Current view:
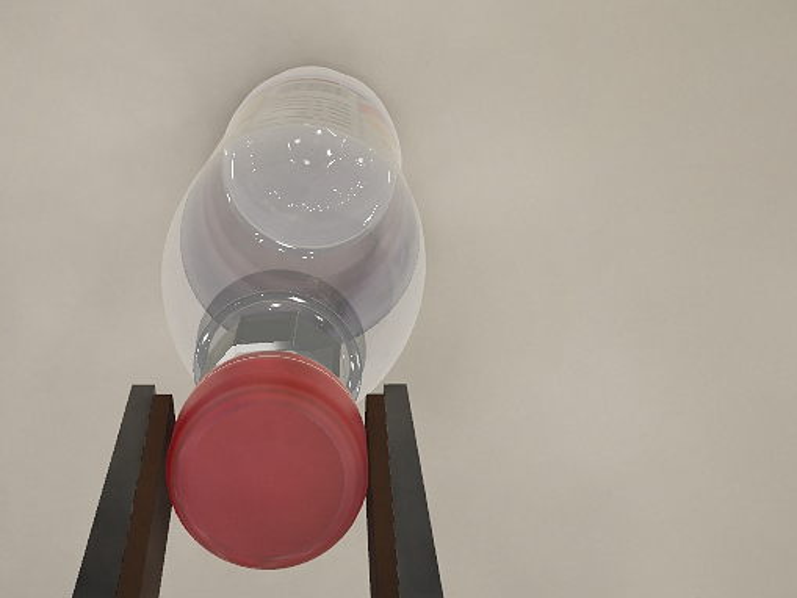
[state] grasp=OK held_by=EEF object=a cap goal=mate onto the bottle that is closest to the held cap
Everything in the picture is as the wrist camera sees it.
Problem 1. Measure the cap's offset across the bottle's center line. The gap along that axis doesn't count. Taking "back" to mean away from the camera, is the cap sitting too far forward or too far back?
too far back
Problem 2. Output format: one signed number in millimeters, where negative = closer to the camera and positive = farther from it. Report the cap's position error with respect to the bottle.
3.3
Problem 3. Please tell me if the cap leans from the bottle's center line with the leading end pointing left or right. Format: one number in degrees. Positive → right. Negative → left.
-1
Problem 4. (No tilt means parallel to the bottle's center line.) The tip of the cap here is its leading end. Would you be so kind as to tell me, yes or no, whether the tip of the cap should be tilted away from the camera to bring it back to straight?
No
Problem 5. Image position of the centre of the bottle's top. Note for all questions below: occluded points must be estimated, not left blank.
(271, 409)
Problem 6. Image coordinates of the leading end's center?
(271, 439)
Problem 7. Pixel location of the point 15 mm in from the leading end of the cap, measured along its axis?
(266, 473)
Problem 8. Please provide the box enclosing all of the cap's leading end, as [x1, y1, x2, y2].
[178, 349, 363, 527]
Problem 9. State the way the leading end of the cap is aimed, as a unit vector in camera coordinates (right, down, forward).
[0.00, -0.14, 0.99]
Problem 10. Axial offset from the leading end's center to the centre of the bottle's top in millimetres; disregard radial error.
4.6 mm
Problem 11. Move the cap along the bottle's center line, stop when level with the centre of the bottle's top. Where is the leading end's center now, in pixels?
(273, 427)
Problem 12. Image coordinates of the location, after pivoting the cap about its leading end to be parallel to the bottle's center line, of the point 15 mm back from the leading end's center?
(263, 486)
